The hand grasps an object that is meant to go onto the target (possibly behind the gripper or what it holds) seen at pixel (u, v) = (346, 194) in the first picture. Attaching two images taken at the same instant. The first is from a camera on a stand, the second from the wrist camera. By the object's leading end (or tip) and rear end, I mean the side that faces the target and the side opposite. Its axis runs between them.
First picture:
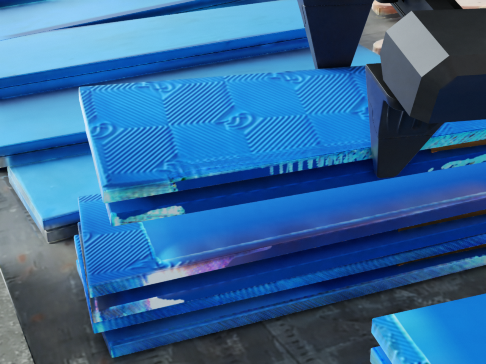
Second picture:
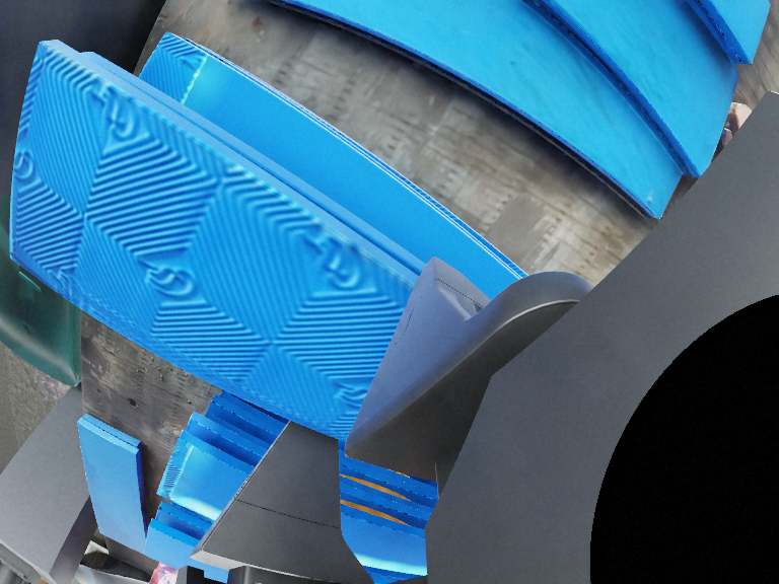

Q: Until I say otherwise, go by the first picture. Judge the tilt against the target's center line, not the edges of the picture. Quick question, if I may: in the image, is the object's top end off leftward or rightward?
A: It is off 6° rightward.

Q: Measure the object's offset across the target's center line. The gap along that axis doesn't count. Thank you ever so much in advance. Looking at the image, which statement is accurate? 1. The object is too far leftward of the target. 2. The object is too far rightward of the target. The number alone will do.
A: 2

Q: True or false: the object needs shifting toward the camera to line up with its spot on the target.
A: False

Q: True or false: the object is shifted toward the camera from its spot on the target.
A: True

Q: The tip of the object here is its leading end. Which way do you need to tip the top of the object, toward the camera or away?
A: away

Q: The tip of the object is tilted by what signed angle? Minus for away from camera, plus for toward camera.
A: -7°
